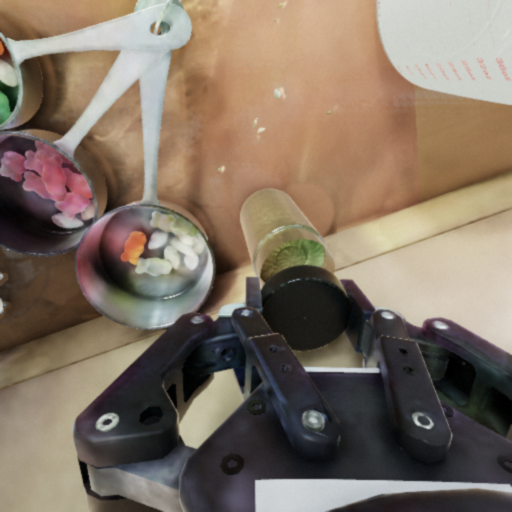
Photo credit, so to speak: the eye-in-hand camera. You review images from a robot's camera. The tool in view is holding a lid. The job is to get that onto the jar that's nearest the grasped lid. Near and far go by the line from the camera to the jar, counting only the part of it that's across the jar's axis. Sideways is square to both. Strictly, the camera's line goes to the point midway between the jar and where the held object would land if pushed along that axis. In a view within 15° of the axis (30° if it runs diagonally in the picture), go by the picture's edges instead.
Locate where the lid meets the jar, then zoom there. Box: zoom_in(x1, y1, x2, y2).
zoom_in(200, 150, 400, 350)
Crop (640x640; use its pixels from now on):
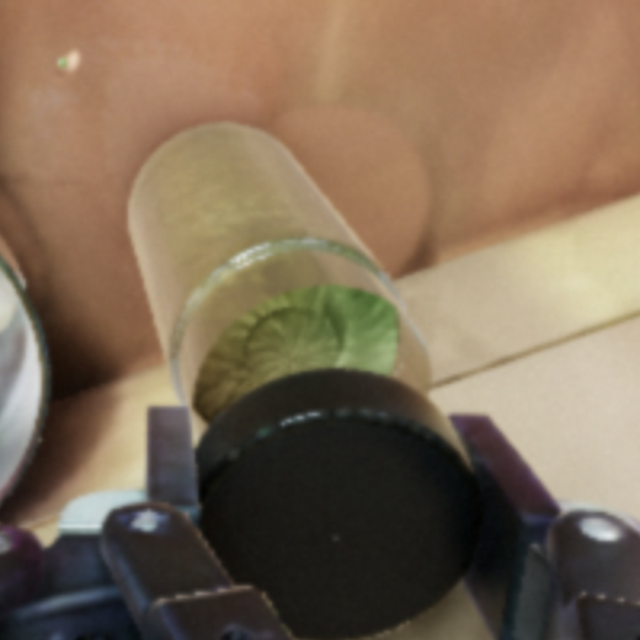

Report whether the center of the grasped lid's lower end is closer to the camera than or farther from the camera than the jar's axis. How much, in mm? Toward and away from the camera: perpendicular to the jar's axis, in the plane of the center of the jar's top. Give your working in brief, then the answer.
Leading end at (323, 487), jar at (293, 358)
Gap along the axis ≈ 21.4 mm
Pushed straight on, it lands at (291, 416)
Its miss has a component of 51.7 px farther from the camera
Scale that way ≈ 4.69 px/mm
Offset = 51.7 / 4.69 = 11.0 mm
=> 11.0 mm farther

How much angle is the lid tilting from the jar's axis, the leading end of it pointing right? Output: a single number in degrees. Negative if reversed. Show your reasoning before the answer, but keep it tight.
Leading end at (323, 487)
10 mm back along its center line: (333, 527)
If it were straight, that would be at (341, 526)
The difference has a component of 7.9 px left
At about 6.57 px/mm, that's 7.9 / 6.57 = 1.2 mm
Its back end leans asin(1.2 / 10) = 7° that way, so its leading end points right
=> 7
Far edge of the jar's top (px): (330, 436)
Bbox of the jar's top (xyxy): [188, 261, 397, 447]
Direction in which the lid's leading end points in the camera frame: [-0.02, -0.48, 0.88]
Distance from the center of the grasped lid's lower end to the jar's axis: 12.0 mm
